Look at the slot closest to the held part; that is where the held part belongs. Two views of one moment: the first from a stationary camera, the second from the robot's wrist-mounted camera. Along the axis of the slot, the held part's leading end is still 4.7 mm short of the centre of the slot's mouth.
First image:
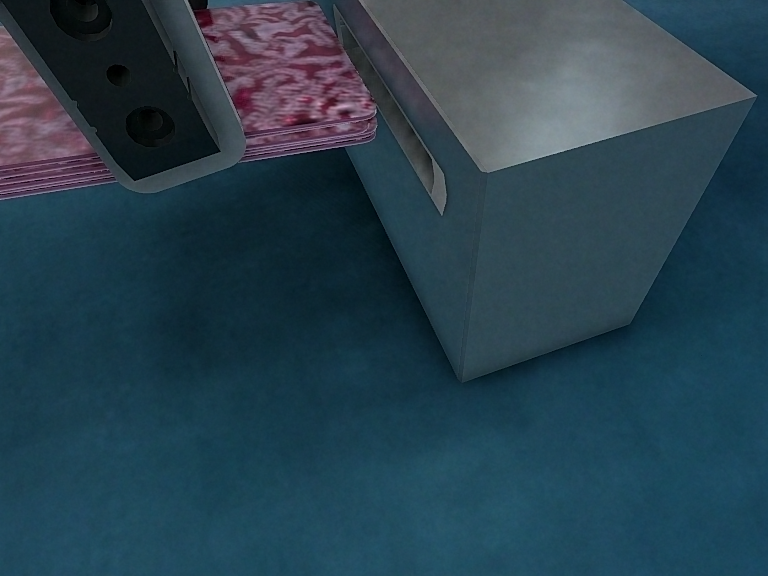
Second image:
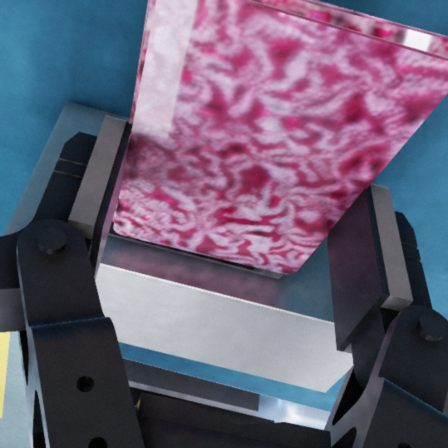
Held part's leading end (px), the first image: [344, 60]
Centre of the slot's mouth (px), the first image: [380, 95]
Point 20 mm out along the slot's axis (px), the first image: [293, 117]
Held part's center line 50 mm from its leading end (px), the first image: [109, 88]
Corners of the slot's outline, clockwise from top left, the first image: [339, 14], [434, 163], [433, 199], [343, 48]
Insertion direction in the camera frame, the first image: [0.94, -0.29, 0.16]
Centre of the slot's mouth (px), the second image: [172, 237]
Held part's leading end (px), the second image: [205, 247]
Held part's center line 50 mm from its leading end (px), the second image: [253, 144]
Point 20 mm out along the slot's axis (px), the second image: [184, 197]
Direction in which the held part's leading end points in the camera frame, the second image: [-0.20, 0.49, 0.85]
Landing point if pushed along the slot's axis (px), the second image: [202, 255]
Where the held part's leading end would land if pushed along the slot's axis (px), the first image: [364, 55]

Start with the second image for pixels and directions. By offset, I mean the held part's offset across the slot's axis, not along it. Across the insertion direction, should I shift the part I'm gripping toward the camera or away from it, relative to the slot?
I should shift it away from the camera.

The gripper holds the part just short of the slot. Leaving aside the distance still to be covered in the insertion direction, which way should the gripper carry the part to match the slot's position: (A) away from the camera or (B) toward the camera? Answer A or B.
A

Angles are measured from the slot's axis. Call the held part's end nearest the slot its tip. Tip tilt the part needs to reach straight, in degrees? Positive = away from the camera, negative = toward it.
-6.0°

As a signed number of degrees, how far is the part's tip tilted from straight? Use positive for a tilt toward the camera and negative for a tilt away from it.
-6.0°

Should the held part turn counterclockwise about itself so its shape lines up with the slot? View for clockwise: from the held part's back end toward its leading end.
No

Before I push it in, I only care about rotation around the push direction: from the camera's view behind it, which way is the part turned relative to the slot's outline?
Counterclockwise

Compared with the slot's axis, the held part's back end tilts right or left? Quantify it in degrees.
Right, 1.8 degrees

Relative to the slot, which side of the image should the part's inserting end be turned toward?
Right
